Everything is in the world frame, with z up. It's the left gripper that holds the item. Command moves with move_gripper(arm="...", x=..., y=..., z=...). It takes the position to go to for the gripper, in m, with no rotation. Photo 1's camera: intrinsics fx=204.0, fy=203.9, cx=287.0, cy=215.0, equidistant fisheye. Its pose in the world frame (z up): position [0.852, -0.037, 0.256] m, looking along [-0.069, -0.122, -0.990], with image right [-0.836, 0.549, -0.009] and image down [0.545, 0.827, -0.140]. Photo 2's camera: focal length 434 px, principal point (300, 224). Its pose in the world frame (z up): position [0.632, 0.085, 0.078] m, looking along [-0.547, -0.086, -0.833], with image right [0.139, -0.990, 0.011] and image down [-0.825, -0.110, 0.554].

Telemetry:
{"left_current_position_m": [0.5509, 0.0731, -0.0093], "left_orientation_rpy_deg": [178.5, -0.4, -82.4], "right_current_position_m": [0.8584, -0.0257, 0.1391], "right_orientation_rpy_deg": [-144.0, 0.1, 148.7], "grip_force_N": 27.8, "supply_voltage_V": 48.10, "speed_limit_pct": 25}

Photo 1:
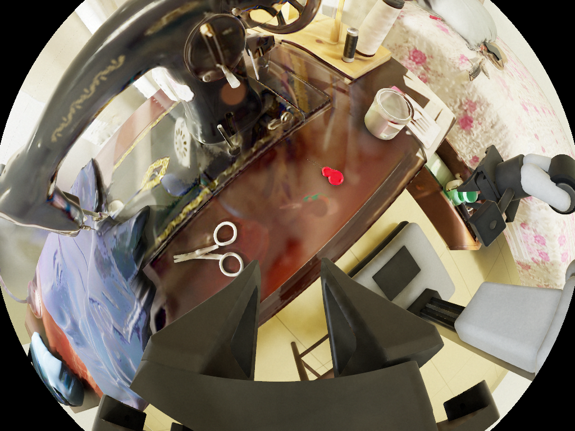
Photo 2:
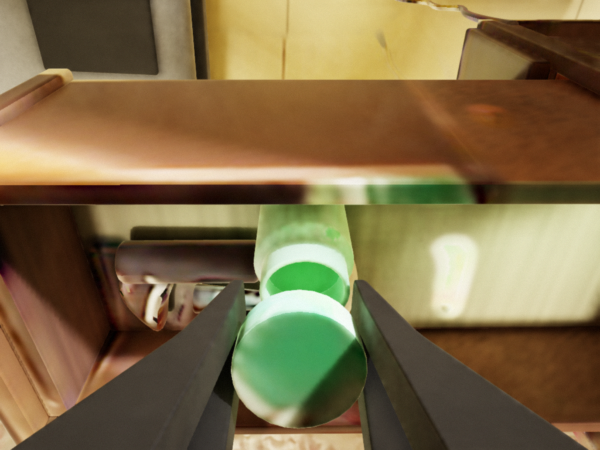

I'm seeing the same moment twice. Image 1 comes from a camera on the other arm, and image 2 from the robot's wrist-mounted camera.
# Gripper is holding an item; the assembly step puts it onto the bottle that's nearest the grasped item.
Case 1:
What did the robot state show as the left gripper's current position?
[0.5509, 0.0731, -0.0093]
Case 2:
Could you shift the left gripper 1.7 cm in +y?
move_gripper(arm="left", x=0.5509, y=0.0901, z=-0.0093)
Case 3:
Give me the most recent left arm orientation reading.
[178.5, -0.4, -82.4]
